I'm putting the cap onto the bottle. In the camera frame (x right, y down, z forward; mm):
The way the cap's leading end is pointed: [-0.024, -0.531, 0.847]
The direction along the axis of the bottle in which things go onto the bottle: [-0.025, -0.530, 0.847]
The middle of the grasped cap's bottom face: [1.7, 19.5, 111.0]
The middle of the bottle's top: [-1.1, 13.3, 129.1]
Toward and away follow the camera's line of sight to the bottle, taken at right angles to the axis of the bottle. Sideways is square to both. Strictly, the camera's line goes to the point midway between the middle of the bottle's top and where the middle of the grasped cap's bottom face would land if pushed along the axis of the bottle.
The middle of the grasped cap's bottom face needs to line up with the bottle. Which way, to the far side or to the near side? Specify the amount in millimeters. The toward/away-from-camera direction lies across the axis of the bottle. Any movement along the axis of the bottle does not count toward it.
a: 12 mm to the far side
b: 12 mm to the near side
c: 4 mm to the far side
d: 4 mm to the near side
c
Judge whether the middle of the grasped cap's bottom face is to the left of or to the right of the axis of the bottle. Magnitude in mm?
right, 2 mm
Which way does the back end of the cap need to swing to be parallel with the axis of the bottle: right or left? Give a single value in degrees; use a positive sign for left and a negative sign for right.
0.0
